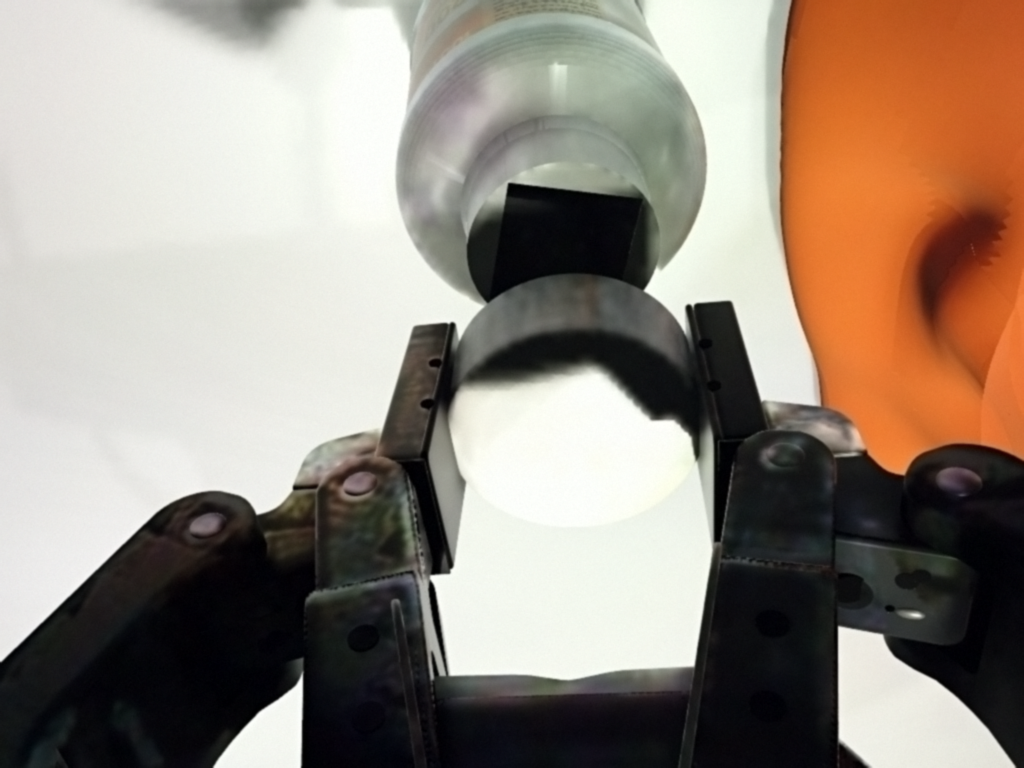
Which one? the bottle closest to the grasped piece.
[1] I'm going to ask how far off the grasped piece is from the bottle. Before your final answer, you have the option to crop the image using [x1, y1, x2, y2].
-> [280, 40, 770, 530]
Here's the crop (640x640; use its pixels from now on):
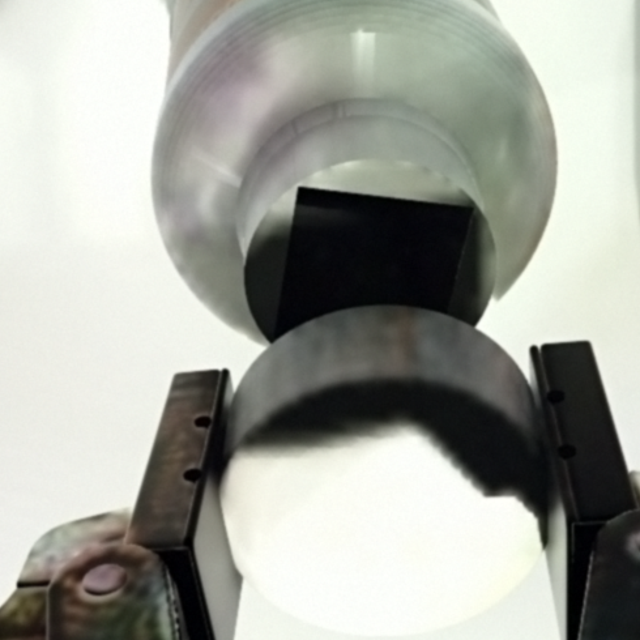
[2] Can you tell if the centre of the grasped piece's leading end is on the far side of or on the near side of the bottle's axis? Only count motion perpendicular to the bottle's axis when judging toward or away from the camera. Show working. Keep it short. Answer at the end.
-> Leading end at (381, 440), bottle at (370, 277)
Gap along the axis ≈ 8.2 mm
Pushed straight on, it lands at (375, 402)
Its miss has a component of 123.8 px to the far side
Scale that way ≈ 6.66 px/mm
Offset = 123.8 / 6.66 = 18.6 mm
Final answer: far side
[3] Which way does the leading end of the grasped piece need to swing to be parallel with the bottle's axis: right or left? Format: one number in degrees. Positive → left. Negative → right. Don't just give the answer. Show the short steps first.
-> Leading end at (381, 440)
10 mm back along its center line: (383, 490)
If it were straight, that would be at (390, 491)
The difference has a component of 5.9 px left
At about 8.42 px/mm, that's 5.9 / 8.42 = 0.7 mm
Its back end leans asin(0.7 / 10) = 4° that way, so its leading end points right
Final answer: 4
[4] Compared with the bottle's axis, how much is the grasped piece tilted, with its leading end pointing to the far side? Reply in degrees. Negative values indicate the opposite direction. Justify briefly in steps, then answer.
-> Leading end at (381, 440)
10 mm back along its center line: (383, 490)
If it were straight, that would be at (390, 491)
The difference has a component of 1.6 px to the near side
At about 6.43 px/mm, that's 1.6 / 6.43 = 0.2 mm
Its back end leans asin(0.2 / 10) = 1° that way, so its leading end points to the far side
Final answer: 1
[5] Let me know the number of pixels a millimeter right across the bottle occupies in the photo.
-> 8.3
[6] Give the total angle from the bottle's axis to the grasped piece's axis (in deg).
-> 4°
